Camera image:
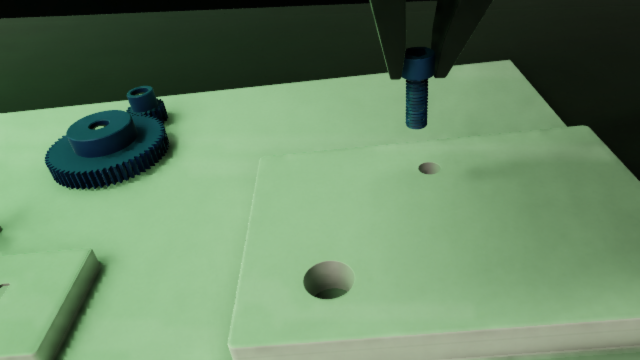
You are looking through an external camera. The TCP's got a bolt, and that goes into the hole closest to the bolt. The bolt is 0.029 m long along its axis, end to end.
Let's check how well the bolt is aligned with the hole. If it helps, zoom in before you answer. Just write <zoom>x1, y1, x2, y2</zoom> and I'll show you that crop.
<zoom>350, 60, 510, 220</zoom>
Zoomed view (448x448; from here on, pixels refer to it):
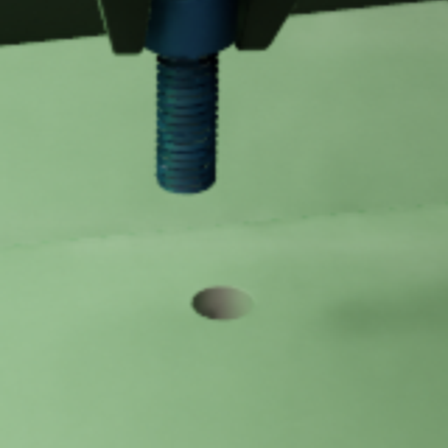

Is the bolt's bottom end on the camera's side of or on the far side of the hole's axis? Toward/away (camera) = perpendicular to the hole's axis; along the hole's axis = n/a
Camera's side

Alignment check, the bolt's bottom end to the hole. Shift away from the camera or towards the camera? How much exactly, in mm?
4.4 mm away
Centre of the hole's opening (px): (222, 302)
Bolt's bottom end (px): (185, 180)
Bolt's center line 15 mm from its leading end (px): (186, 80)
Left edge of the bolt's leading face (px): (155, 180)
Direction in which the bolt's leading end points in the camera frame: [0.10, 0.82, 0.56]
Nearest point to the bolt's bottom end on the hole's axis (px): (225, 164)
